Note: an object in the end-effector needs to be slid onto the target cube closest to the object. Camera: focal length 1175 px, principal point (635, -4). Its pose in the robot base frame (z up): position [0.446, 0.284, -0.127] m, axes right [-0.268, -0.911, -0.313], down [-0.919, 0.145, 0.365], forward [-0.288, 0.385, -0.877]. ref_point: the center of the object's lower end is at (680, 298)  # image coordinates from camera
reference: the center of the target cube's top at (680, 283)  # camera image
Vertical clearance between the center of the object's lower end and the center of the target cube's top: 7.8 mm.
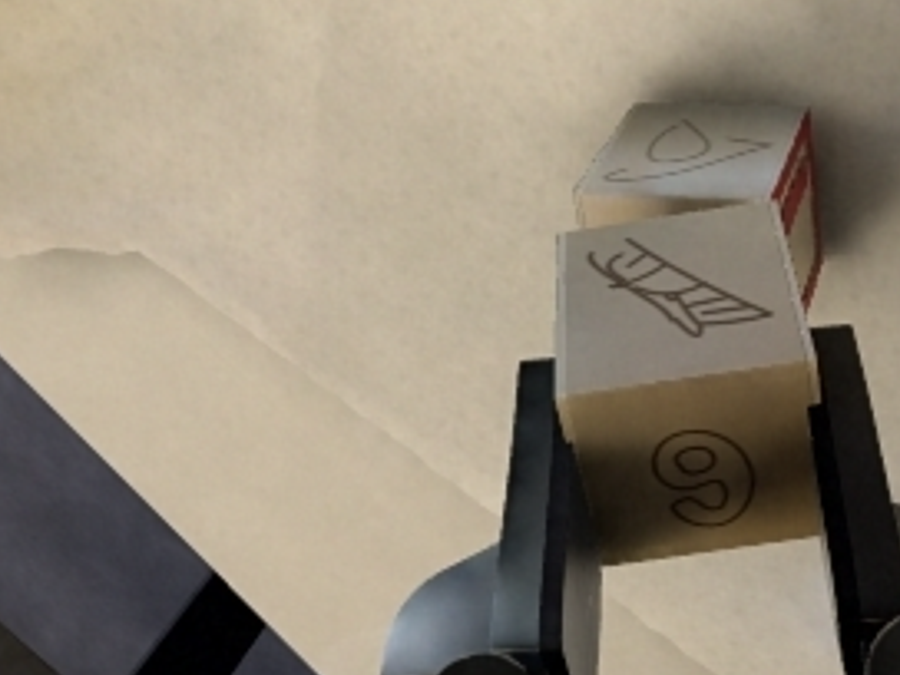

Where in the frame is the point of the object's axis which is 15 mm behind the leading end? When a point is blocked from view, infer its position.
(690, 377)
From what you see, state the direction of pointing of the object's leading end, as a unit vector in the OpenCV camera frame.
[-0.05, -0.45, 0.89]
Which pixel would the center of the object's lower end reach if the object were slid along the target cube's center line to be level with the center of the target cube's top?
(695, 266)
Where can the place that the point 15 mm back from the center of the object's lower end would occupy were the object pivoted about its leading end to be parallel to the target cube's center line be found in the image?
(648, 367)
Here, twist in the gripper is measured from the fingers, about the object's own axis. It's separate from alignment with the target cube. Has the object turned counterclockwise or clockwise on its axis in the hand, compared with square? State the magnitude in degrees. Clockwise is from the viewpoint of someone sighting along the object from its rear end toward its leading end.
0.5 deg counterclockwise
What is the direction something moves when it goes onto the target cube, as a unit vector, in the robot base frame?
[0.00, 0.00, -1.00]
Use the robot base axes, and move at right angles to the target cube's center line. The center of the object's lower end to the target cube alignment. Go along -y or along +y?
+y
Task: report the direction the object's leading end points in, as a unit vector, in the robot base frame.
[0.17, 0.32, -0.93]
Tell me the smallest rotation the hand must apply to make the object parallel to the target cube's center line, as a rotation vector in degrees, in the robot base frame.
[-19, 10, 0]
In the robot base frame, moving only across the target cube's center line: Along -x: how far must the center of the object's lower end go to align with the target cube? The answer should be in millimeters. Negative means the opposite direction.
+2.8
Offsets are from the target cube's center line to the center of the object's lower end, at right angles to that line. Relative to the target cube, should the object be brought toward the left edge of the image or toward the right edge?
It should be brought toward the left edge.
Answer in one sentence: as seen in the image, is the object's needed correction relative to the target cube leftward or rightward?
Its needed correction is leftward.
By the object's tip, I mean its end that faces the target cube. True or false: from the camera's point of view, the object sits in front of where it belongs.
True
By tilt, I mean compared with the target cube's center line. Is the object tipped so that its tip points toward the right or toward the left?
Its tip points toward the left.
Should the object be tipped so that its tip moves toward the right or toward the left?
Its tip should move toward the right.
